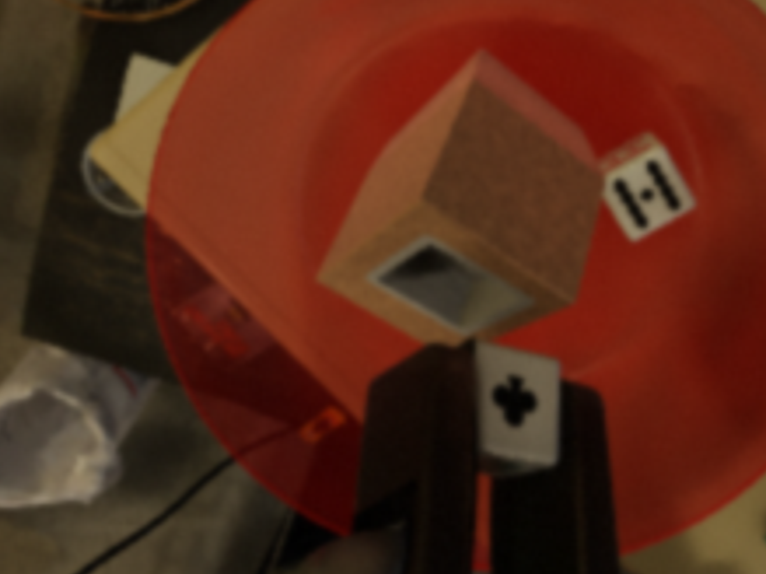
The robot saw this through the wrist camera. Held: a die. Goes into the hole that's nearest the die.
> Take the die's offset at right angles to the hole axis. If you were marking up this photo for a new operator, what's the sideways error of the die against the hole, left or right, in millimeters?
Right, 10.0 mm
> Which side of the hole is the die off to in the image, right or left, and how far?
Right, 10.0 mm
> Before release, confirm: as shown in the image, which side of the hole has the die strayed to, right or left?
Right
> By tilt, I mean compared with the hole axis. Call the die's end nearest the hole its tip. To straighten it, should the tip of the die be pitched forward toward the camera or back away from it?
The tip should be pitched back away from the camera.
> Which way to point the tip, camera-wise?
Away from the camera.
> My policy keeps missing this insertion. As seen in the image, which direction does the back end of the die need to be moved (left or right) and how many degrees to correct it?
Left, 12.2 degrees
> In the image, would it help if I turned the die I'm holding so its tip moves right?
Yes
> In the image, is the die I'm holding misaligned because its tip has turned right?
No
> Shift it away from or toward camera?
Toward
